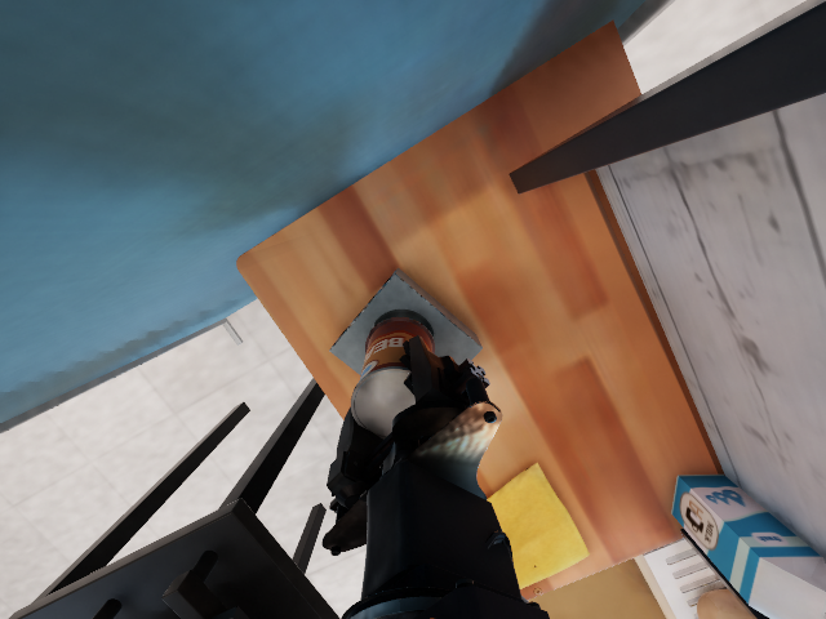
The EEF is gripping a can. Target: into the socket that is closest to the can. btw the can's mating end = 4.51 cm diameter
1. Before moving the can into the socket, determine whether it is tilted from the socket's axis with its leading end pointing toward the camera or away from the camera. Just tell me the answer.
Toward

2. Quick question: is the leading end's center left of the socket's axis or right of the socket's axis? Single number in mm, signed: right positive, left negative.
-0.3

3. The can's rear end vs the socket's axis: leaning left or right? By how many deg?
Right, 3°
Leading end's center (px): [400, 348]
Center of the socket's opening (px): [401, 341]
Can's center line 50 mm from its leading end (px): [396, 397]

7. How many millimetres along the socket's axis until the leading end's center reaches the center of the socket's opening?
Can't tell exactly from this far: roughly 0 to 20 mm. A closer look would help.
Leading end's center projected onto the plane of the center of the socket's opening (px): [401, 341]
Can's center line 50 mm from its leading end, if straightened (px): [393, 382]
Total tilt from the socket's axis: 10°
